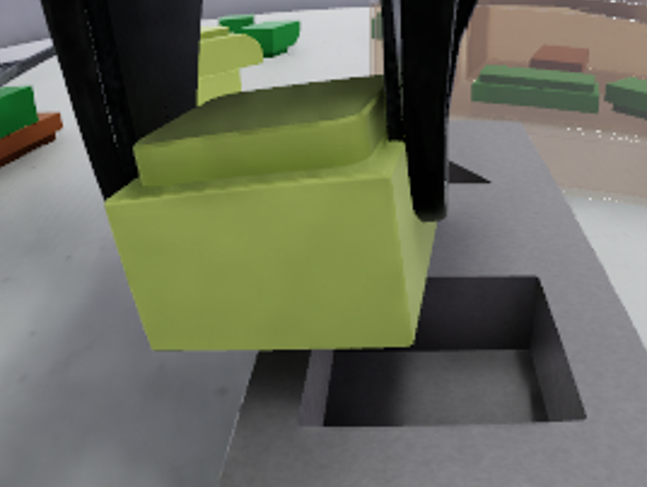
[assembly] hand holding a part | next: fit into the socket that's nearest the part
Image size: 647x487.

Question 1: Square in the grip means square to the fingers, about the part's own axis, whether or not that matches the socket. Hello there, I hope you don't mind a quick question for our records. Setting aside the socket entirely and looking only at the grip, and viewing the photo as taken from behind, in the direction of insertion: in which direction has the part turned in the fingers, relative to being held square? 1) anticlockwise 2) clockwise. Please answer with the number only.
2
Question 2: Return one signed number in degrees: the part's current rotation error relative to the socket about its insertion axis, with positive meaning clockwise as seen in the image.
7
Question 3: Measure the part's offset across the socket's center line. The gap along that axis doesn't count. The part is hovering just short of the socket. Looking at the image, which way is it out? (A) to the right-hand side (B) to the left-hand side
B
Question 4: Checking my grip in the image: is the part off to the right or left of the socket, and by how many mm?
Left, 16.8 mm
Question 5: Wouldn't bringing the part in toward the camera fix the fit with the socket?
Yes
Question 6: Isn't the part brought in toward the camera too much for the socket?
No
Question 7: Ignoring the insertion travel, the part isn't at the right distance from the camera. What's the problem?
It's too far from the camera.
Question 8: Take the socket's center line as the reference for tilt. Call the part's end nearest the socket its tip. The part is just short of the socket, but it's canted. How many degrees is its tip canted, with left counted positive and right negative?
-6°
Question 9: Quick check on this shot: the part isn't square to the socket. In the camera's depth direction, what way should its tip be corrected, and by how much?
Away from the camera, 3°
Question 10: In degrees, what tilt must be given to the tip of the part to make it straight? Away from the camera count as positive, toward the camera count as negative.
+3°
